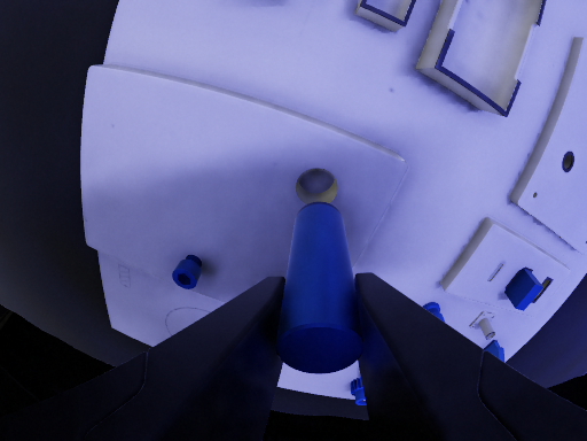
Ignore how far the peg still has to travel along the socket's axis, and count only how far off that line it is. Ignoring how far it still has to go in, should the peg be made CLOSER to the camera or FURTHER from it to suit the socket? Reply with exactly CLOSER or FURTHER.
CLOSER

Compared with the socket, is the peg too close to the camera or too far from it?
Too far

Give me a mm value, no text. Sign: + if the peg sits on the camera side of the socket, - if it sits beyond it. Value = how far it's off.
-2

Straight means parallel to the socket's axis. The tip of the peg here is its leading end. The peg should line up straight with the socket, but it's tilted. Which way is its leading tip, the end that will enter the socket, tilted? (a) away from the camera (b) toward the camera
a

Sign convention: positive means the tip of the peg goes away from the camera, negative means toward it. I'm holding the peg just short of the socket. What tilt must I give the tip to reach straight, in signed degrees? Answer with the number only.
-2

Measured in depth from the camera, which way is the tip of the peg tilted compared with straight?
Away from the camera
